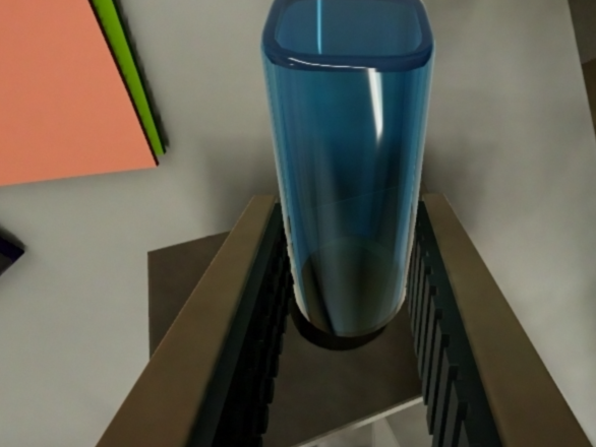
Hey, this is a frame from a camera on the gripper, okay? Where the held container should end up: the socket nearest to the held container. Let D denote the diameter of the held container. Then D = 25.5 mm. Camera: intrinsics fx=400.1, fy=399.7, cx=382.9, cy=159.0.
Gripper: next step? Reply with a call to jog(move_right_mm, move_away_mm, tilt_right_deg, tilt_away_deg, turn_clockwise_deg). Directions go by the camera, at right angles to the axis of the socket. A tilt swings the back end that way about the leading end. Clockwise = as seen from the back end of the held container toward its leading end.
jog(-2.2, 2.8, 0, -9, 0)
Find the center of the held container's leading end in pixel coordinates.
(351, 279)
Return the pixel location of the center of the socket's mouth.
(342, 293)
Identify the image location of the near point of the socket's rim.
(342, 351)
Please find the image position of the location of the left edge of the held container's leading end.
(294, 282)
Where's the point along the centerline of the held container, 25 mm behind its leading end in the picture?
(350, 213)
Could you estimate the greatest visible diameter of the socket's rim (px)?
110
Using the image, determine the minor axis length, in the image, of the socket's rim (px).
105
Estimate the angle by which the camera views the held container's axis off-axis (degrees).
28
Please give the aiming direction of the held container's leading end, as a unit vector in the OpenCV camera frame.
[-0.05, 0.71, 0.71]
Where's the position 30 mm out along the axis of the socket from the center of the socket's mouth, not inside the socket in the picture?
(340, 248)
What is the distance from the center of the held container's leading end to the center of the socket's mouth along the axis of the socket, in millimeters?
18.5
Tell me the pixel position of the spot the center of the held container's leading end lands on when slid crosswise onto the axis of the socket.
(341, 268)
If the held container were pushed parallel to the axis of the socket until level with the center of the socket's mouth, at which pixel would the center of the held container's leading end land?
(350, 303)
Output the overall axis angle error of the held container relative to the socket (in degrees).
9
